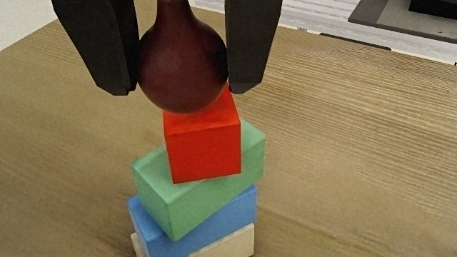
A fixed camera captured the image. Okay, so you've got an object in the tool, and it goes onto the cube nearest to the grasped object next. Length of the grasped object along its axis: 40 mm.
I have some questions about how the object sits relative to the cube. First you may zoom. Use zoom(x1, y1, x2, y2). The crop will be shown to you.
zoom(60, 0, 310, 250)
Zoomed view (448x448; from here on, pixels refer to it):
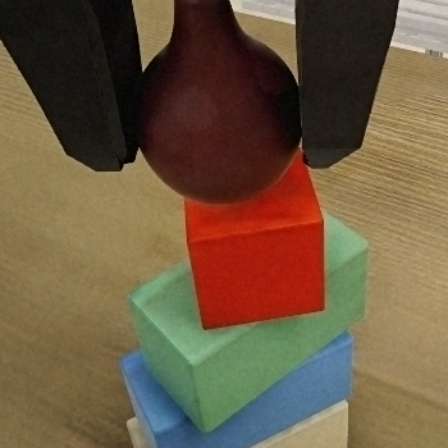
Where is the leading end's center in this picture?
(224, 150)
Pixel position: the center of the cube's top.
(247, 188)
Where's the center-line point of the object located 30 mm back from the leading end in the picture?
(206, 30)
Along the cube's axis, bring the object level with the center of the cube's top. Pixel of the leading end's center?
(231, 208)
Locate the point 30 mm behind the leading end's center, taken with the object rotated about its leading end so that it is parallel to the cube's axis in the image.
(207, 10)
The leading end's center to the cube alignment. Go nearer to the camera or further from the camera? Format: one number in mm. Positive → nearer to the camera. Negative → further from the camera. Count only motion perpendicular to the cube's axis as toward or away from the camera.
-6.4
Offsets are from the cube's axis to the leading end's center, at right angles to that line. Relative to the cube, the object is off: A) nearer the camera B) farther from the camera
A
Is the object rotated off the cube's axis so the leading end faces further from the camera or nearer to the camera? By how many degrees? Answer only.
further, 11.9 deg
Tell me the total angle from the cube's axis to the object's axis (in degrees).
12.0 deg
